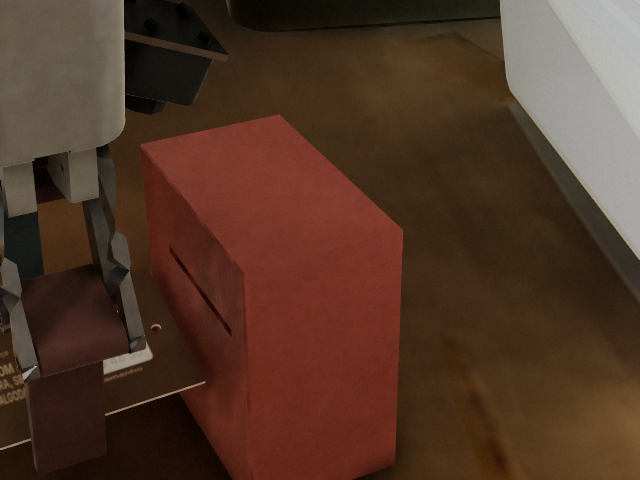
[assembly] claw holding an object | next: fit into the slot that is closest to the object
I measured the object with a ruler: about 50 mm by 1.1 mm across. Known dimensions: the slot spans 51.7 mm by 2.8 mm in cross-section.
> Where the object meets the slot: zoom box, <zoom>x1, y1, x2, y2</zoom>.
<zoom>30, 150, 340, 460</zoom>
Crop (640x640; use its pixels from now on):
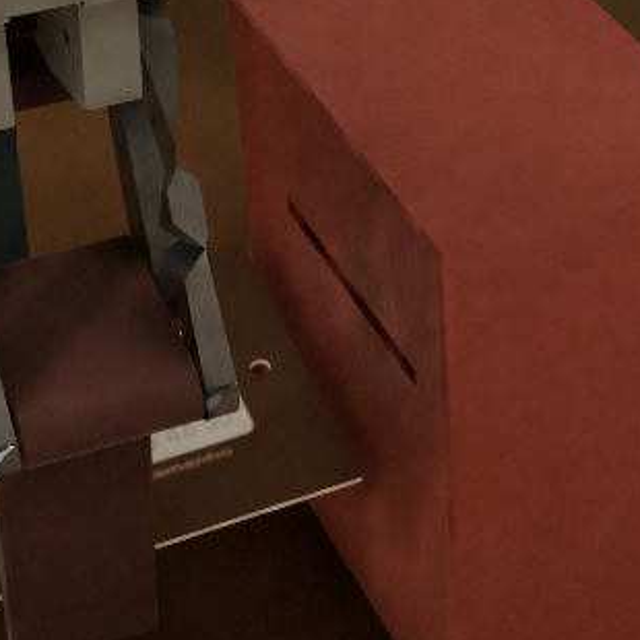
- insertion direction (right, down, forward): [0.90, -0.23, 0.37]
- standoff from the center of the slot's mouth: 3 mm
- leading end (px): (299, 357)
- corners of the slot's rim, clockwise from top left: (287, 196), (415, 370), (416, 387), (288, 211)
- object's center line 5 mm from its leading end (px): (269, 366)
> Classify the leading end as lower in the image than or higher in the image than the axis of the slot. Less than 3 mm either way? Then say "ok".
lower
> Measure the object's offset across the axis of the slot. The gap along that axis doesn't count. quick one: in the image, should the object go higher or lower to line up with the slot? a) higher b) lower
a
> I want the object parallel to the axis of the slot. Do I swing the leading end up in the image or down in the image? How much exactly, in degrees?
1.5° down
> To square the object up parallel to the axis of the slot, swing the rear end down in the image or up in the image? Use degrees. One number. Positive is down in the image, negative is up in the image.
-1.5
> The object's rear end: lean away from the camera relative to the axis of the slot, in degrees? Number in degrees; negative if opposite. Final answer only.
-0.2
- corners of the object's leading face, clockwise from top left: (242, 242), (361, 477), (361, 481), (242, 246)
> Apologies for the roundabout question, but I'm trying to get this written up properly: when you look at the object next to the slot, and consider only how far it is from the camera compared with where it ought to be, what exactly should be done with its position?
Move it closer to the camera
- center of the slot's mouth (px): (348, 286)
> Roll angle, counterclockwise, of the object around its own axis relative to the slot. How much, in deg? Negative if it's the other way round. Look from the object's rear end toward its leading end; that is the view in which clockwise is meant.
-17.4
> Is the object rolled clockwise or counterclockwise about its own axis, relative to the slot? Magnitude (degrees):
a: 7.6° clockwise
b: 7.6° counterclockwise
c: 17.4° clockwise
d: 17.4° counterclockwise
c
